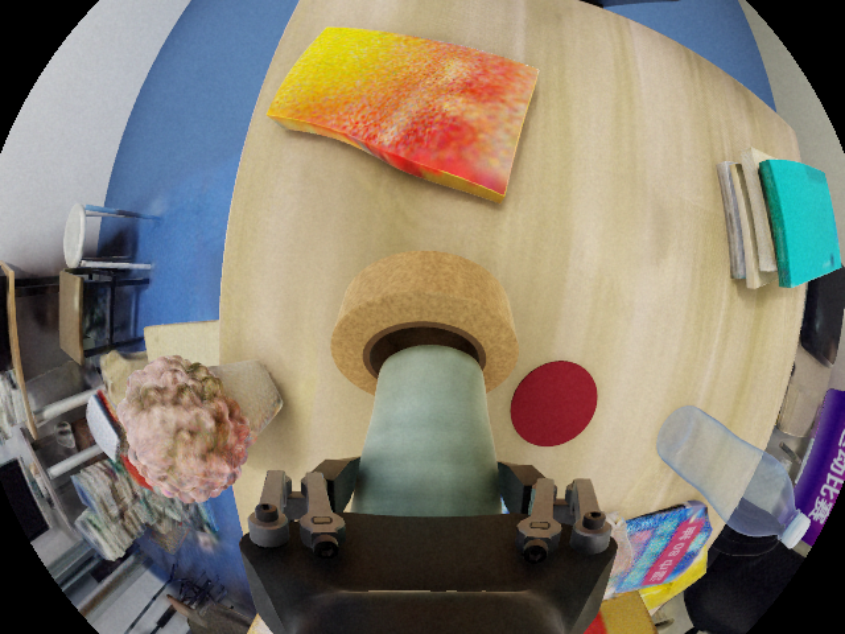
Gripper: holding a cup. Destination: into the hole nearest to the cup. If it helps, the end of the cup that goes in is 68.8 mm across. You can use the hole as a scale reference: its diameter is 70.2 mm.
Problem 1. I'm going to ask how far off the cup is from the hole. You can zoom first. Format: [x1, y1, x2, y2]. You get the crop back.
[250, 280, 570, 600]
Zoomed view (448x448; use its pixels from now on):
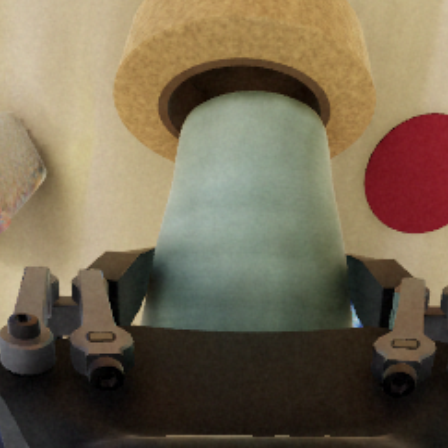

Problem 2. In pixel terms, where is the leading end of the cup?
(253, 130)

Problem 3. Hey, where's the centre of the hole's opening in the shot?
(243, 116)

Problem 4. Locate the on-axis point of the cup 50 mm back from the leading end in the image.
(251, 231)

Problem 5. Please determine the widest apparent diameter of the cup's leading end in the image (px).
134 px

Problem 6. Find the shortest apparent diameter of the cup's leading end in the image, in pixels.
74 px

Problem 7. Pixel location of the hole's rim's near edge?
(244, 64)

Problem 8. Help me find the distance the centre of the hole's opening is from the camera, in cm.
20.0 cm

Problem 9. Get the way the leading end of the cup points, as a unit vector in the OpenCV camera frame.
[0.04, -0.73, 0.69]

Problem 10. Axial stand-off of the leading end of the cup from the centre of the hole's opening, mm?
2.5 mm

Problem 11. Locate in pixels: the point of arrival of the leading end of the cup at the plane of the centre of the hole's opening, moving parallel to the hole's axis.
(253, 125)

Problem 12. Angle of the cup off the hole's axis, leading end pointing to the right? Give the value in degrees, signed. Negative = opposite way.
0

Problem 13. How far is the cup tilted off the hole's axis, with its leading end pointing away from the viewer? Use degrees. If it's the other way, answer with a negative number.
-1

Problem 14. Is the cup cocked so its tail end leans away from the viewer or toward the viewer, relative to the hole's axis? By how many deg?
away, 1°

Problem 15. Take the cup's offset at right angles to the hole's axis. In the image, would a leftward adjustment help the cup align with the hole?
Yes

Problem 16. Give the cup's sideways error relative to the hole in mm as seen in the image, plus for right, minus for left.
+4.8 mm

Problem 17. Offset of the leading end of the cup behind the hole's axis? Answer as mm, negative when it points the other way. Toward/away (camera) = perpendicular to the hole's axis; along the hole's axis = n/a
7.0

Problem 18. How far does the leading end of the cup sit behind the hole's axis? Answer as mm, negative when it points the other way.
7.0
